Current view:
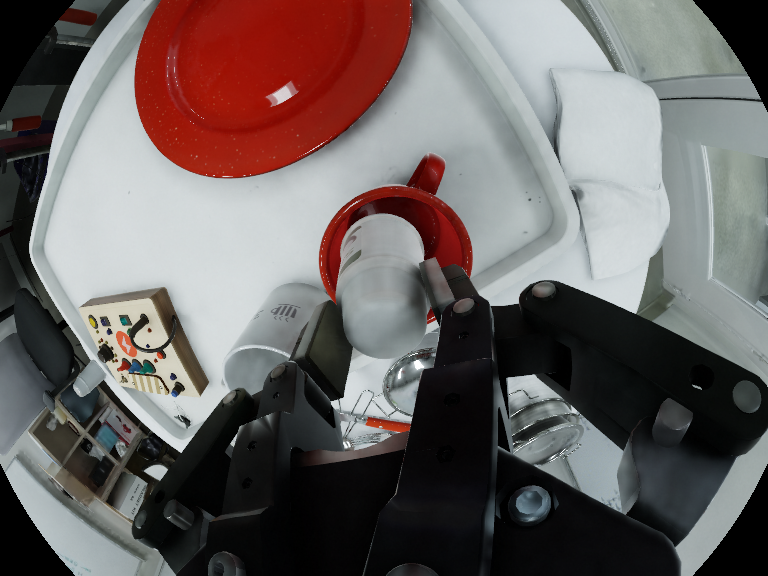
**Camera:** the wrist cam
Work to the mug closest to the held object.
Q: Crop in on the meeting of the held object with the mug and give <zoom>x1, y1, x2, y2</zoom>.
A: <zoom>240, 70, 510, 340</zoom>
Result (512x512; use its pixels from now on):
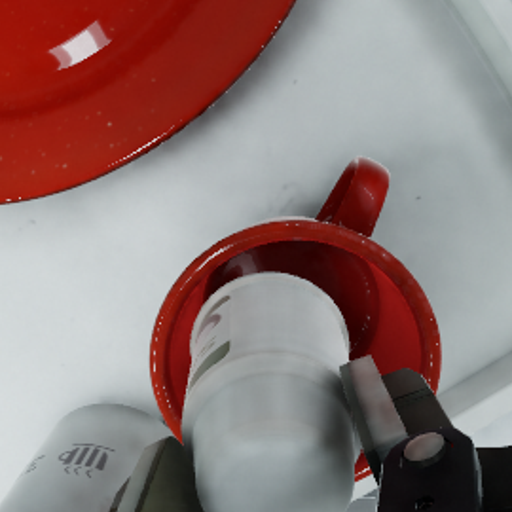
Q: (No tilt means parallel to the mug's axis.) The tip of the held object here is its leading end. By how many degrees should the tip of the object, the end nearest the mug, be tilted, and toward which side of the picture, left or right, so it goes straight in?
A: 2° to the right
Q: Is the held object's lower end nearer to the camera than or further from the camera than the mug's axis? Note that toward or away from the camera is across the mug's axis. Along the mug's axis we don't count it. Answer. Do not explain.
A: Nearer
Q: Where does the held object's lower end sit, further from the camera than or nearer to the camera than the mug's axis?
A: Nearer
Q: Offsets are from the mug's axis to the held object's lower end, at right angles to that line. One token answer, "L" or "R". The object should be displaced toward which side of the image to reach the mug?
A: R
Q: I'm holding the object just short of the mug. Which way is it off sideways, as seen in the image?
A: Left.
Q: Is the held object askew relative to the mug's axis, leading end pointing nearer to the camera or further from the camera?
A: Nearer
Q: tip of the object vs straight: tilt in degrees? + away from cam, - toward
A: -5°
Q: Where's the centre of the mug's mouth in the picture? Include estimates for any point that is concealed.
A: x=296, y=372
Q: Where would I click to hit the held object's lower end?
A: x=269, y=346
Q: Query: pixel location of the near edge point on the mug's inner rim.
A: x=295, y=237
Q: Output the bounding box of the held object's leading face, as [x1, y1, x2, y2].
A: [191, 271, 347, 414]
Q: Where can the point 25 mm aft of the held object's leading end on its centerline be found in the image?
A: x=271, y=385
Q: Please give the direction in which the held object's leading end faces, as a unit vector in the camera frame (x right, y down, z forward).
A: [-0.02, -0.50, 0.87]
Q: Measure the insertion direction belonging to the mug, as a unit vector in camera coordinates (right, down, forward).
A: [0.01, -0.43, 0.90]
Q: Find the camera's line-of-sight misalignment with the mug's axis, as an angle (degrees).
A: 21°
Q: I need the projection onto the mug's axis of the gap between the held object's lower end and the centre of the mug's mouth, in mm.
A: 5 mm
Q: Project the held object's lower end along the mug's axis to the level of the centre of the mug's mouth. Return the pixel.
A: x=270, y=340
